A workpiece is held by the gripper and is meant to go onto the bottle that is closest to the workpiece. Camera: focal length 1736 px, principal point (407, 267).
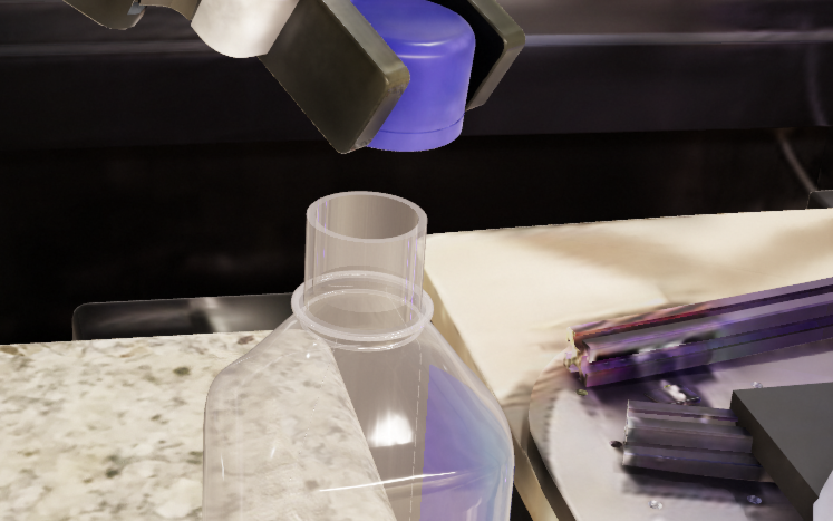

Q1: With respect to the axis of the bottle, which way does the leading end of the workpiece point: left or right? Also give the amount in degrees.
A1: 3° left

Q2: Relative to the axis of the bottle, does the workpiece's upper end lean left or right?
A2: right

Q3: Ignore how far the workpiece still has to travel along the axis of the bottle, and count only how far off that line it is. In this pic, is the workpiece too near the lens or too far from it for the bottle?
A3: Too far

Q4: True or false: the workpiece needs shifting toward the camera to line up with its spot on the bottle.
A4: True

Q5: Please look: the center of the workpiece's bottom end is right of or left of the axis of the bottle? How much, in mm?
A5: 3.3 mm right

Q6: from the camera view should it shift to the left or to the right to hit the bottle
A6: to the left

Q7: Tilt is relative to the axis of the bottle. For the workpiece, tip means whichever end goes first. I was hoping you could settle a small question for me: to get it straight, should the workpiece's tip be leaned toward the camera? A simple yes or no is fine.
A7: Yes

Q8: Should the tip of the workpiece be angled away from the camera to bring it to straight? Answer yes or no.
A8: no
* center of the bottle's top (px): (367, 216)
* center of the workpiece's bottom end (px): (388, 119)
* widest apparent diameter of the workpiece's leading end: 147 px
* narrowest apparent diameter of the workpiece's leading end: 61 px
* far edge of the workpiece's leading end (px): (390, 90)
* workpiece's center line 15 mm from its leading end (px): (397, 51)
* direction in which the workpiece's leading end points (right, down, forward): [-0.12, 0.86, 0.49]
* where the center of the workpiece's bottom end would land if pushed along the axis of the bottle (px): (383, 213)
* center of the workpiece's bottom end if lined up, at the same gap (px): (372, 121)
